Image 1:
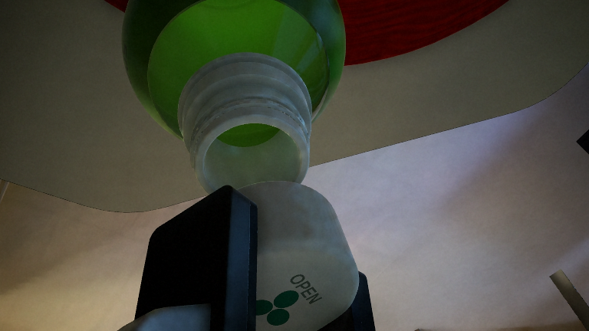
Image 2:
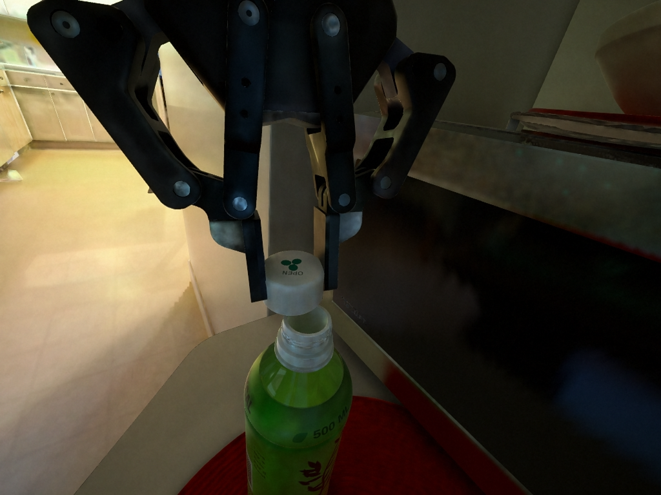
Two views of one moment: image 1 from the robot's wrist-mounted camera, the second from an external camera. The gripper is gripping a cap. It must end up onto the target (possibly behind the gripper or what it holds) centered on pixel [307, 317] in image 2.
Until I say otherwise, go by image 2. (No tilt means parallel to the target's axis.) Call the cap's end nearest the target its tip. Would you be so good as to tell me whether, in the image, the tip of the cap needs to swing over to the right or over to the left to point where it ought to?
It needs to swing 3° over to the left.
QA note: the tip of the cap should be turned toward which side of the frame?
Left
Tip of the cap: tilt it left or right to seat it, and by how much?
Left by 3°
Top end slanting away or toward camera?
toward
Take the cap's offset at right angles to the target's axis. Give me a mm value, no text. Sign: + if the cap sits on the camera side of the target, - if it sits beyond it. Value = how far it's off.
-3
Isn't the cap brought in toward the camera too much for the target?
No
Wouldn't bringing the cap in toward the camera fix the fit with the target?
Yes
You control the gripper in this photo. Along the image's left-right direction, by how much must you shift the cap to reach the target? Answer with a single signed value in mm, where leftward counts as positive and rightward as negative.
-9 mm
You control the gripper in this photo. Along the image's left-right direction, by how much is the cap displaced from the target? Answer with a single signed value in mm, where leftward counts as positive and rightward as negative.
+9 mm
